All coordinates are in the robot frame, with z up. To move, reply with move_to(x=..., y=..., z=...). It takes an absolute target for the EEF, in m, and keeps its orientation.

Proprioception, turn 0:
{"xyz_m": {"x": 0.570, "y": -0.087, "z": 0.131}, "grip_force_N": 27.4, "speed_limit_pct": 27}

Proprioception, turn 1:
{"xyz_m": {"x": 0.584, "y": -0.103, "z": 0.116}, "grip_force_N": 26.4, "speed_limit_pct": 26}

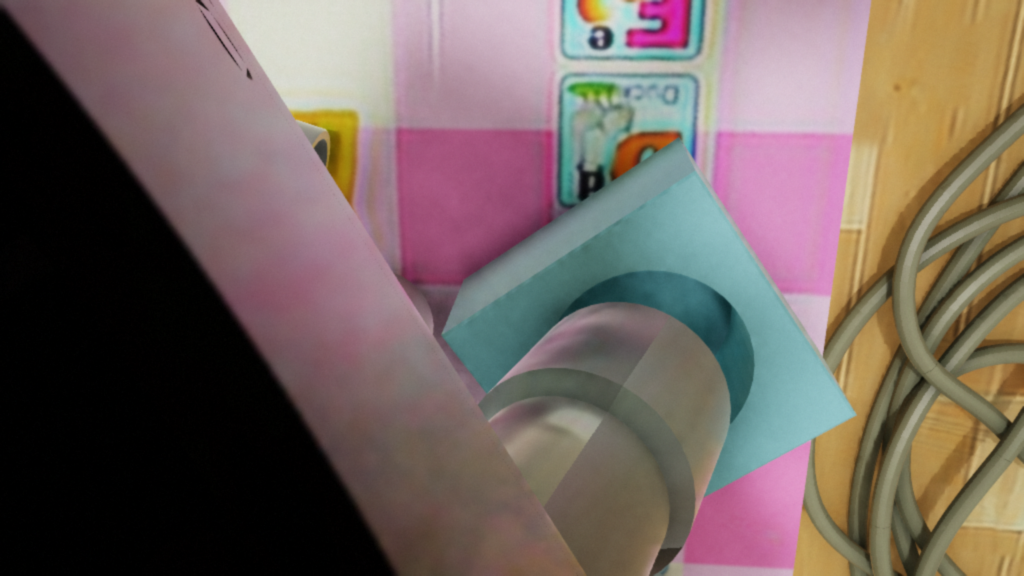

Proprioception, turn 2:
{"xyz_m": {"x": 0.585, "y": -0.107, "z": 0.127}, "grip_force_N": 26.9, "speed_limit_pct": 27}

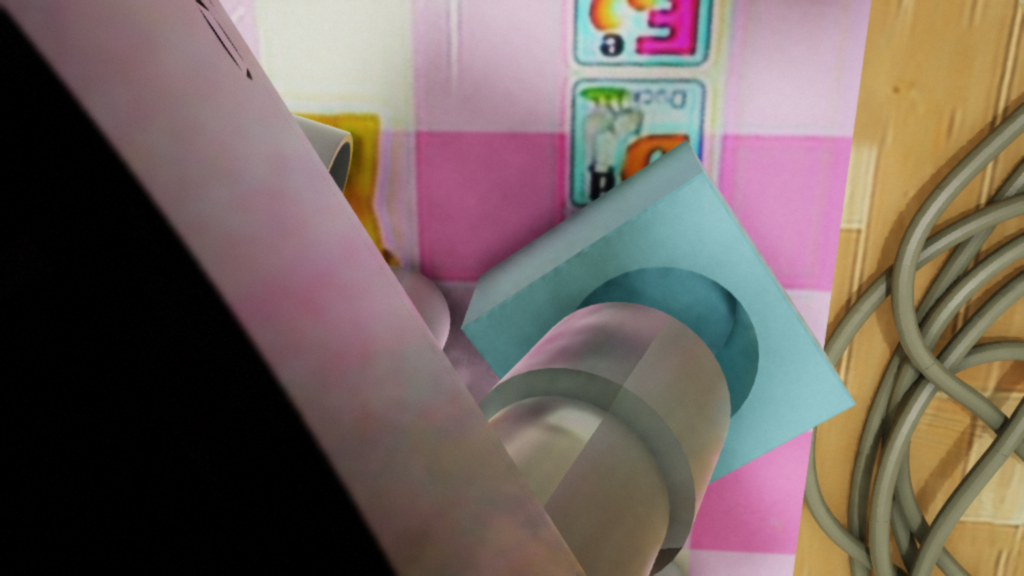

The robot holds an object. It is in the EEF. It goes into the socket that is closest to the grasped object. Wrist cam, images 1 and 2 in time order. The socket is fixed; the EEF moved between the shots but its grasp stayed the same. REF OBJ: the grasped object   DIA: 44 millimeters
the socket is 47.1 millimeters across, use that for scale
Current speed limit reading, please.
27%
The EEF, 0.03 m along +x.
move_to(x=0.615, y=-0.107, z=0.127)
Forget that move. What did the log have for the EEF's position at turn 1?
{"x": 0.584, "y": -0.103, "z": 0.116}
